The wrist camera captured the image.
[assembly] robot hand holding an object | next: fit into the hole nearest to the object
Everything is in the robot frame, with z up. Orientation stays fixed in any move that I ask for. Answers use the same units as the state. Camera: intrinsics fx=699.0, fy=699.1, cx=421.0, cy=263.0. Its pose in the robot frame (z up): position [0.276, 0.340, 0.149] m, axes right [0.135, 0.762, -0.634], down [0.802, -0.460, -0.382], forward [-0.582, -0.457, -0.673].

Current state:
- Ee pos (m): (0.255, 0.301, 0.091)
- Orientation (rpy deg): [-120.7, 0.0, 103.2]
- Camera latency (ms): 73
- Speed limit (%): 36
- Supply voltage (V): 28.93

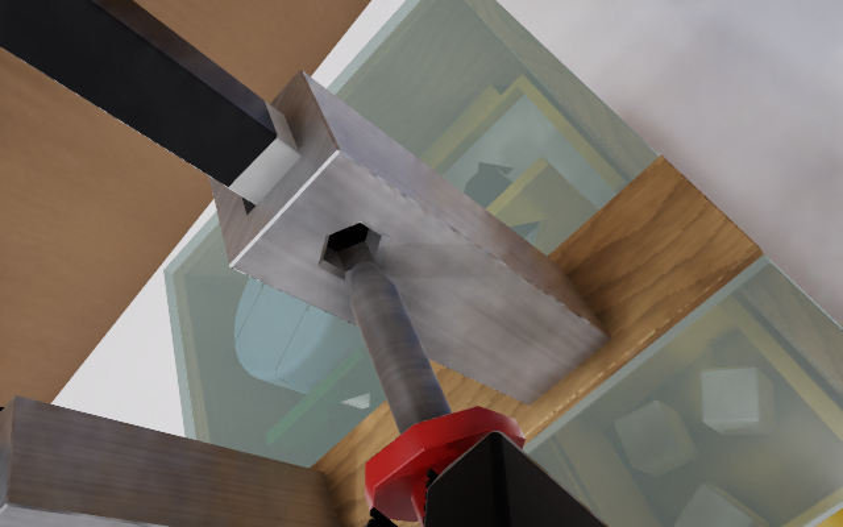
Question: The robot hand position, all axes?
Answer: (0.255, 0.301, 0.091)

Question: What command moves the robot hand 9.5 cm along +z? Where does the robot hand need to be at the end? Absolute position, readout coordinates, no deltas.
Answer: (0.255, 0.301, 0.186)
